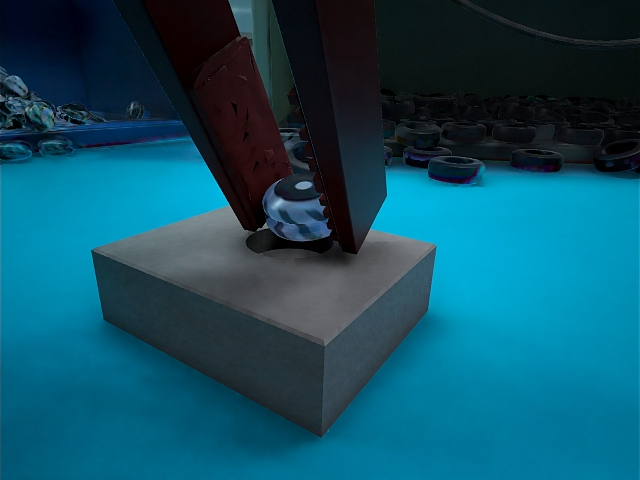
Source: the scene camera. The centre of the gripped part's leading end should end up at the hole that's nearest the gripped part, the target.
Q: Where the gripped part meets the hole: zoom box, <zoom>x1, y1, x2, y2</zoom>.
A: <zoom>170, 100, 400, 330</zoom>
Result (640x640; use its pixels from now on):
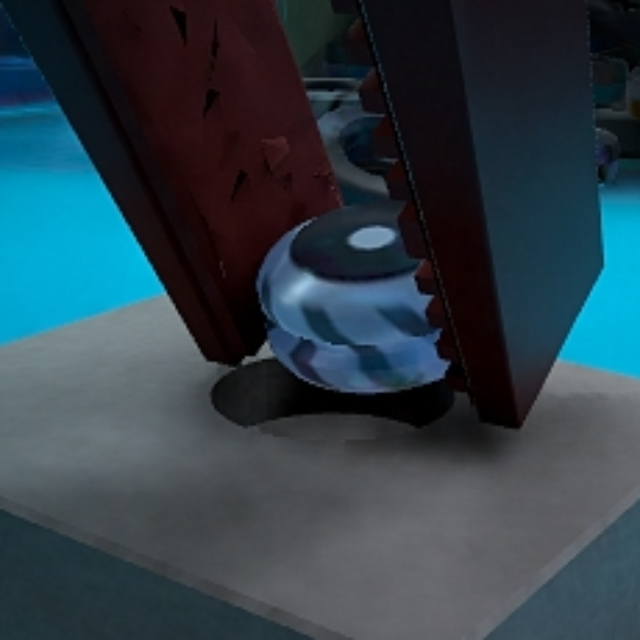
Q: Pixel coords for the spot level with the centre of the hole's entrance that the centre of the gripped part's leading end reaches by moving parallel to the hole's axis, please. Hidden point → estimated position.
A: (386, 386)
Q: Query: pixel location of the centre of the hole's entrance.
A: (333, 391)
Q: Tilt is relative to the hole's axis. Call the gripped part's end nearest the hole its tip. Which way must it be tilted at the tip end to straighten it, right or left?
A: left
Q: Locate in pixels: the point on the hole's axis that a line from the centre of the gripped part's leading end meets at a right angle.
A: (333, 350)
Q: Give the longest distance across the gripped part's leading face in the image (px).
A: 202 px
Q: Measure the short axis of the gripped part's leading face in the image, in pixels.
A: 109 px
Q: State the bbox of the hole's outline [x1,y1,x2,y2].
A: [211, 351, 454, 441]
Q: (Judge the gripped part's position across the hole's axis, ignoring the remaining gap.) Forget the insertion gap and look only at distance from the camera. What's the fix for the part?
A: Move it toward the camera.
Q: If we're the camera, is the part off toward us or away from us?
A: away from us
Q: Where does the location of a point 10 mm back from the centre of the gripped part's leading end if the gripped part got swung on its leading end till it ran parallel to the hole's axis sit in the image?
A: (389, 246)
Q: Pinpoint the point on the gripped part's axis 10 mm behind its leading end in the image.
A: (374, 255)
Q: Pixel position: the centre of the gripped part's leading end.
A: (387, 345)
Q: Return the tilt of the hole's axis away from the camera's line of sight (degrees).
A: 68°
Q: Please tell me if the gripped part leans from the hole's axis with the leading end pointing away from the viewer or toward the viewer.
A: Away
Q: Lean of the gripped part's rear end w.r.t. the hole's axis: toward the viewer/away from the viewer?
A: Toward
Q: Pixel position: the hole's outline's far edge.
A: (336, 351)
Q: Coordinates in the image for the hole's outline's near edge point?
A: (330, 441)
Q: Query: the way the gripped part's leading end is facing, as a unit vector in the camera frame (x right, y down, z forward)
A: [0.10, 0.82, 0.57]
